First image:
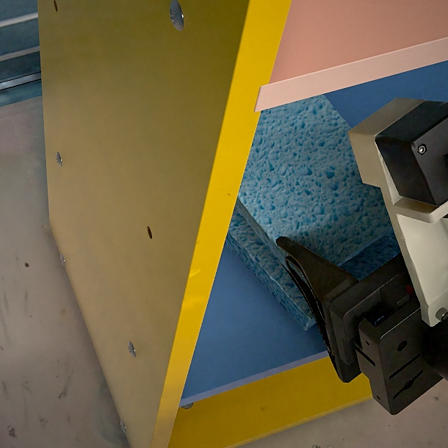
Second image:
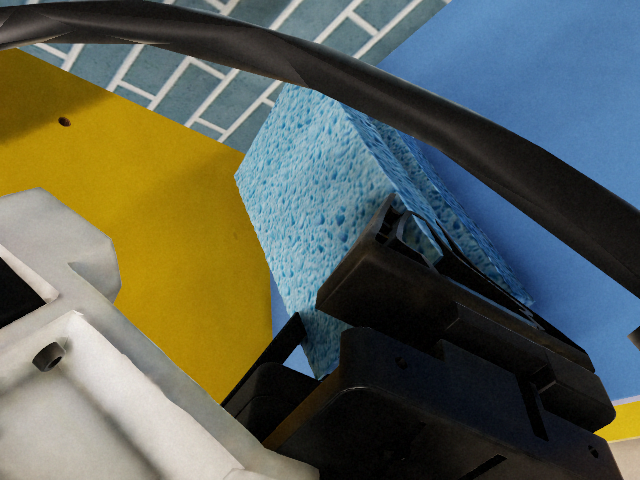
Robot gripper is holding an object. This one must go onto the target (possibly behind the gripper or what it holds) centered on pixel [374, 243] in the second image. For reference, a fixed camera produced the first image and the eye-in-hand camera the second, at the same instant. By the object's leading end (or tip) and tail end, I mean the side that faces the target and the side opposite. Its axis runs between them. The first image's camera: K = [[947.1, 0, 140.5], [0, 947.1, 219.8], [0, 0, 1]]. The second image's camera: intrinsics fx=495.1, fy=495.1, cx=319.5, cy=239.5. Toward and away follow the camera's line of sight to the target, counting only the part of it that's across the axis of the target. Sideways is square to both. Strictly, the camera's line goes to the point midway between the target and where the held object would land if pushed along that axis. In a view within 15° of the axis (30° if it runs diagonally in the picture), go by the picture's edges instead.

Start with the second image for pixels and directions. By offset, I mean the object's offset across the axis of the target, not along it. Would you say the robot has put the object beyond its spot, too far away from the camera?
Yes

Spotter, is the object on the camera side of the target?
No

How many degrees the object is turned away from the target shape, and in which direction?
2.0° clockwise

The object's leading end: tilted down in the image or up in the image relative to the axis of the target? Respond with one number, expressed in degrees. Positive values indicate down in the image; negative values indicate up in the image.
-10.5

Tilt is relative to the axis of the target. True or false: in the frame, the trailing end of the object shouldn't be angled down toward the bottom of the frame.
True

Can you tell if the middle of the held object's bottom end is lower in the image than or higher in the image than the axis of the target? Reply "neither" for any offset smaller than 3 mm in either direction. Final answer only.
Higher

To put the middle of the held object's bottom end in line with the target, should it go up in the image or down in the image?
Down

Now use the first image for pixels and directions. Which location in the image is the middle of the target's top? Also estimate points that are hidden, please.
[287, 205]

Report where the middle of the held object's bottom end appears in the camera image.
[288, 169]

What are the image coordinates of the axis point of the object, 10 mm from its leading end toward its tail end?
[291, 162]

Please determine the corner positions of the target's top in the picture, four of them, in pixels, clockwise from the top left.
[167, 166], [267, 102], [411, 244], [310, 321]

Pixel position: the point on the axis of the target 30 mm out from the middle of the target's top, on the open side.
[297, 176]

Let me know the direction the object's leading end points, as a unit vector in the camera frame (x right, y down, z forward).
[0.00, 0.33, 0.94]

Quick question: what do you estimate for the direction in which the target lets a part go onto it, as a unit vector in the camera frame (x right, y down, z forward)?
[-0.05, 0.49, 0.87]

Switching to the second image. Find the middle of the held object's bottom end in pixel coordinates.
[335, 209]

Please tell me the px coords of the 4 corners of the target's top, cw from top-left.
[380, 107], [515, 292], [366, 412], [289, 214]

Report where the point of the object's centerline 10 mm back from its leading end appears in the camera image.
[316, 206]

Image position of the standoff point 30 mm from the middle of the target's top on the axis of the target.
[324, 224]

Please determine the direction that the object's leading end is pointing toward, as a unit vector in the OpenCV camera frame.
[0.78, 0.09, 0.62]

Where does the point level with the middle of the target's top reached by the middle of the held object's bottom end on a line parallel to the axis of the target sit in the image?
[371, 225]

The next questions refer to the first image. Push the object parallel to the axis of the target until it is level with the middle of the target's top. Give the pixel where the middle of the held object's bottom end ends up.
[280, 191]
